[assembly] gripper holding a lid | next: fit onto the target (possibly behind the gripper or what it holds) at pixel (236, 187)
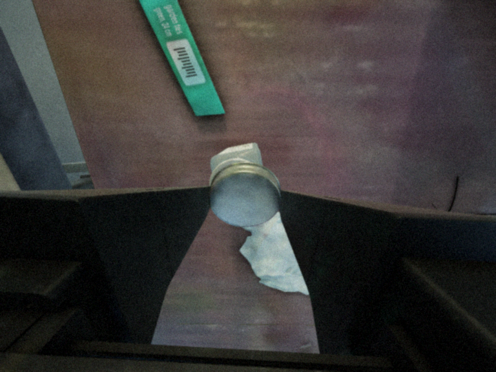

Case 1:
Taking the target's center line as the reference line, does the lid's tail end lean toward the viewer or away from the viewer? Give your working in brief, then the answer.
Leading end at [245, 192]
10 mm back along its center line: [244, 202]
If it were straight, that would be at [244, 198]
The difference has a component of 4.3 px away from the viewer
At about 1.56 px/mm, that's 4.3 / 1.56 = 2.8 mm
Its tail end leans asin(2.8 / 10) = 16° that way, so its leading end points toward the viewer
So: away
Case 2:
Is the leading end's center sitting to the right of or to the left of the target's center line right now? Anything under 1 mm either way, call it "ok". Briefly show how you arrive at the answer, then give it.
Leading end at [245, 192], target at [236, 187]
Gap along the axis ≈ 9.2 mm
Pushed straight on, it lands at [245, 187]
Its miss has a component of 9.4 px to the right
Scale that way ≈ 1.43 px/mm
Offset = 9.4 / 1.43 = 6.6 mm
So: right
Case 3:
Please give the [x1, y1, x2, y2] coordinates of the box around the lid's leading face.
[210, 160, 280, 217]
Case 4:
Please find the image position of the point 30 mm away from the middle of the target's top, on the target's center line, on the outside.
[231, 206]
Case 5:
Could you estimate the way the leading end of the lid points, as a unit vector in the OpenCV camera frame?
[0.02, -0.57, 0.82]
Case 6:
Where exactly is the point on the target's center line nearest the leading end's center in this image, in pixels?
[235, 192]
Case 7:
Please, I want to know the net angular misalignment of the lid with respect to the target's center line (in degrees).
16
